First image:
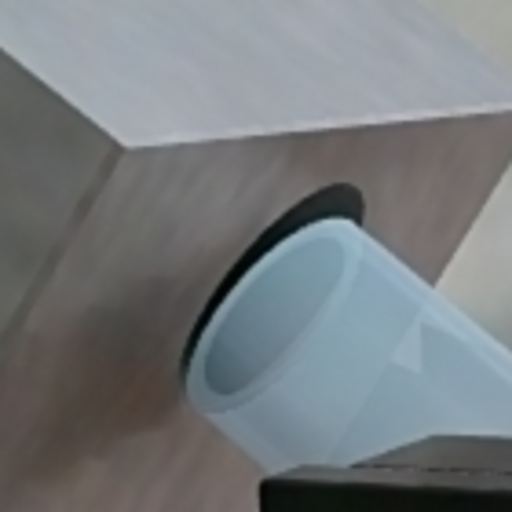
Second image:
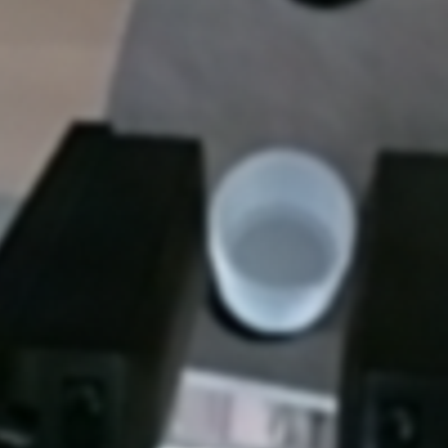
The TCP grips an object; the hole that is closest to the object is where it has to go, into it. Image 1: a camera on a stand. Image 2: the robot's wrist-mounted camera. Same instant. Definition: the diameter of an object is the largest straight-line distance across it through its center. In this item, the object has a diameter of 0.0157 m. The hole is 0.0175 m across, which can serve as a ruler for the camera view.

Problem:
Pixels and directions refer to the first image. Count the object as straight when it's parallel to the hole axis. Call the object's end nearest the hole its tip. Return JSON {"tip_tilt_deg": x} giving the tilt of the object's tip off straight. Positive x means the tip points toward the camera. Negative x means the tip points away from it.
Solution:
{"tip_tilt_deg": -4}
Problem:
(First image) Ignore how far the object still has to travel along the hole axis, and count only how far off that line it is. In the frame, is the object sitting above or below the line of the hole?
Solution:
Below
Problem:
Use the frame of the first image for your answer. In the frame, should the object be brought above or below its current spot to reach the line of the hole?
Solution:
Above
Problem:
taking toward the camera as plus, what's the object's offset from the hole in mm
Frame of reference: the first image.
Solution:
+2 mm
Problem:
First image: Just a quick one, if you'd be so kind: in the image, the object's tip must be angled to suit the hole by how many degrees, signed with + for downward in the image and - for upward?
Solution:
+2°
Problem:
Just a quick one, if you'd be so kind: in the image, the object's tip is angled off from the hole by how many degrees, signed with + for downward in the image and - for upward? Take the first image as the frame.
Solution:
-2°
